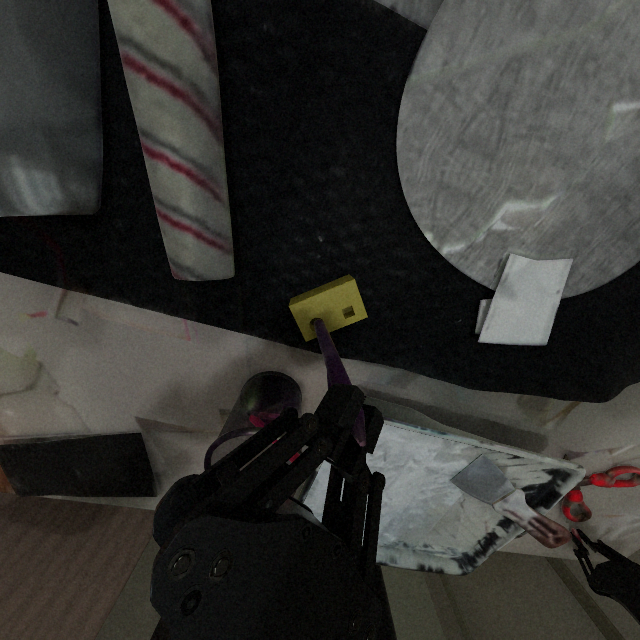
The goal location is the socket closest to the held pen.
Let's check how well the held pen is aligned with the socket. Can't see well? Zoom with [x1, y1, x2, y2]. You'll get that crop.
[250, 260, 350, 360]
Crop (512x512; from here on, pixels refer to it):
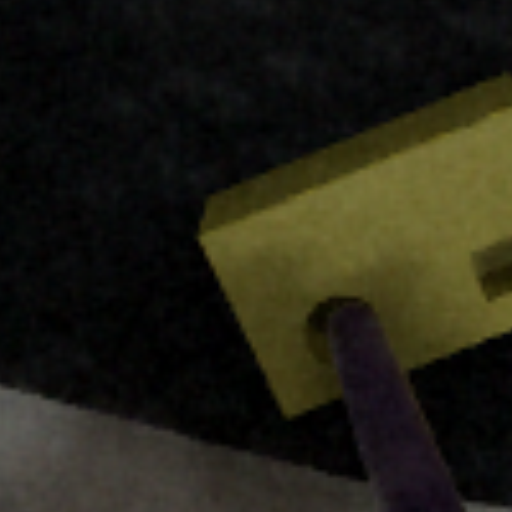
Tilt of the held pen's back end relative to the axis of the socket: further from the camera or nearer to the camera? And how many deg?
0°
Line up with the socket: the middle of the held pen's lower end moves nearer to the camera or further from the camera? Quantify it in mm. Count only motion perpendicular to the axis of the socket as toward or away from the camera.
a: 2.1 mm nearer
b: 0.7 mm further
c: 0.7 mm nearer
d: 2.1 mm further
d
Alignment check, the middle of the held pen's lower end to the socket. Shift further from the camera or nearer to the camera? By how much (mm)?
2.1 mm further
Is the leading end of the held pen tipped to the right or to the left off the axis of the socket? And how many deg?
4° left
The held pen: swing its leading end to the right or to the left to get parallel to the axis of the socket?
right
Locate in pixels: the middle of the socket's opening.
[343, 332]
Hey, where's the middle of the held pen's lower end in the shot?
[352, 324]
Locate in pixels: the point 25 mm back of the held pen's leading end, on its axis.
[369, 373]
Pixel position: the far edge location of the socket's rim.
[347, 369]
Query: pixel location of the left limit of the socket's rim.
[303, 337]
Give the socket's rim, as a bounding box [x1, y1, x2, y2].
[303, 295, 382, 368]
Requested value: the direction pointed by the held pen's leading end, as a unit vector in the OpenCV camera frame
[-0.12, -0.34, 0.93]
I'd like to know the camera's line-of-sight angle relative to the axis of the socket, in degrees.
22
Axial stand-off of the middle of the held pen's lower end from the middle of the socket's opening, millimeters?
Hard to tell from this far: roughly 0 to 18 mm. A closer look would help.
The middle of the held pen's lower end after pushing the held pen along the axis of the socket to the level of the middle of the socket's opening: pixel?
[352, 321]
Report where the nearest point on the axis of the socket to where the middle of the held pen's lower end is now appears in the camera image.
[343, 335]
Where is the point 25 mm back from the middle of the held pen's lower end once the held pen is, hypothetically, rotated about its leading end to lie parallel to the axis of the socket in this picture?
[359, 375]
